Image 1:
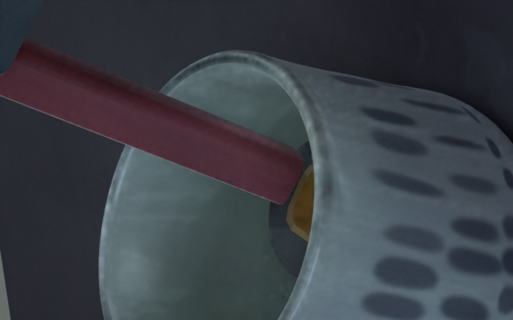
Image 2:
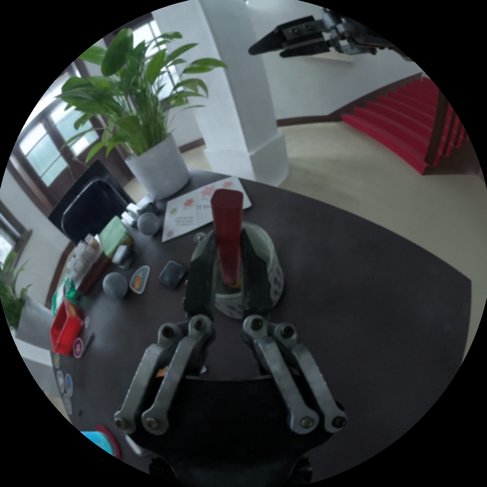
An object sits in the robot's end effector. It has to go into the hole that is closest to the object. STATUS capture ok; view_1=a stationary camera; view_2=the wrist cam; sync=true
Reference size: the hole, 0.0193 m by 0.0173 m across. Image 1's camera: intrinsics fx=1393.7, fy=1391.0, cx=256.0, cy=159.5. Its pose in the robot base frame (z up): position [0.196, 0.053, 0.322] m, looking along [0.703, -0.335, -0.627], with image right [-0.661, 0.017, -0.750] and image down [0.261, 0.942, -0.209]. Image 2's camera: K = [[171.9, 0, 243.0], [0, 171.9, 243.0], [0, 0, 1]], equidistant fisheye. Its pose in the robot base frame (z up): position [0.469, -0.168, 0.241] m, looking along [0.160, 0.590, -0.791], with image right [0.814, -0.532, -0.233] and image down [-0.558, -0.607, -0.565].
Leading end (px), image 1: [285, 175]
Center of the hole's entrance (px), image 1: [317, 206]
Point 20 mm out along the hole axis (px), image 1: [266, 192]
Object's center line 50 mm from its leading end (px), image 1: [126, 111]
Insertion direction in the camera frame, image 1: [0.75, 0.21, 0.63]
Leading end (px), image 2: [230, 279]
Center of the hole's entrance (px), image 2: [238, 279]
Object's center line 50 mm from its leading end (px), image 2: [229, 259]
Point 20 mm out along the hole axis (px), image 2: [233, 272]
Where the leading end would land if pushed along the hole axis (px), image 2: [235, 284]
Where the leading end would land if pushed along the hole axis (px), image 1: [333, 188]
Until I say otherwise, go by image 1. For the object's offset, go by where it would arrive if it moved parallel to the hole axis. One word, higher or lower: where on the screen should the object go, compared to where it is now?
lower
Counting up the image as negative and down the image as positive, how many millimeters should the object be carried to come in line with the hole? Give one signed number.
+6.1 mm
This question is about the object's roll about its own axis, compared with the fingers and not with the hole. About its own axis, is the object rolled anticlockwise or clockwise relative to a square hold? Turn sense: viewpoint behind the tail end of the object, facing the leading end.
Clockwise
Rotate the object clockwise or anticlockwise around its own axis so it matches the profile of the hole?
Anticlockwise
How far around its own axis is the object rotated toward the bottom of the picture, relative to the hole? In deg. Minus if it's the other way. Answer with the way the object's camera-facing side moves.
7
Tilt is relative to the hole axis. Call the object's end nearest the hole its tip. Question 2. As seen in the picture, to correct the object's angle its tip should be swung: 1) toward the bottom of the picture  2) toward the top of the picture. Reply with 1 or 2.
2
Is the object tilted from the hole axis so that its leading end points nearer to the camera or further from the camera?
Nearer
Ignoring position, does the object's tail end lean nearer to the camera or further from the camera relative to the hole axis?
Further
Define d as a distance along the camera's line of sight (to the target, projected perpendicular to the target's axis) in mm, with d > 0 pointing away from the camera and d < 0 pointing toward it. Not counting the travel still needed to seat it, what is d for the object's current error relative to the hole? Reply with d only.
-4.3
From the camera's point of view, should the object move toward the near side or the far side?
Toward the far side.
